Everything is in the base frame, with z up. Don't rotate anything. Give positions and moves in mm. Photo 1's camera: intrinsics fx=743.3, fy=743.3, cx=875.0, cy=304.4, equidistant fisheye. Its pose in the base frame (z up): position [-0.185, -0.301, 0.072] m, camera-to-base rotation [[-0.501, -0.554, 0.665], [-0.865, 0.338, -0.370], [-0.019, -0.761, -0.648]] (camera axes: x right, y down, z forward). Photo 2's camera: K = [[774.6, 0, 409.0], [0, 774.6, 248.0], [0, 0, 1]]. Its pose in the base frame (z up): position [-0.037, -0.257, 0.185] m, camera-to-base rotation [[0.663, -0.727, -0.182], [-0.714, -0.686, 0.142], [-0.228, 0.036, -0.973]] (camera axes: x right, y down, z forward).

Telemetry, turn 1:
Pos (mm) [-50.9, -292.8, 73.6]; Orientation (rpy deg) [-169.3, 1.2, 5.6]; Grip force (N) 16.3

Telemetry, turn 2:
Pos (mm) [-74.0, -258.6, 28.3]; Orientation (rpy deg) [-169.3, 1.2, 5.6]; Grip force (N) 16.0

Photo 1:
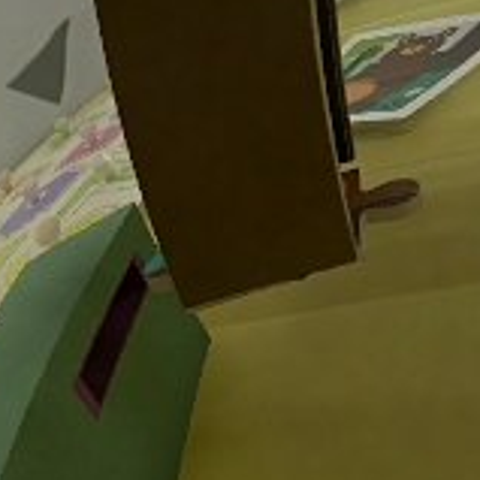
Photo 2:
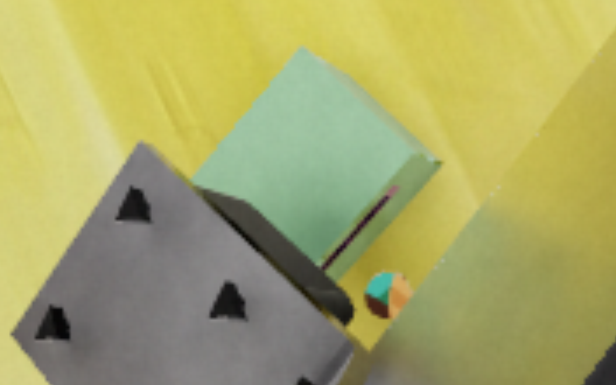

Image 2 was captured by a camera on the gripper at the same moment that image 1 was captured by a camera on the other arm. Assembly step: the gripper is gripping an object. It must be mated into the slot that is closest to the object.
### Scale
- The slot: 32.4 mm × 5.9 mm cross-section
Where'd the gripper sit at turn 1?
[-50.9, -292.8, 73.6]
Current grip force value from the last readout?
16.0 N
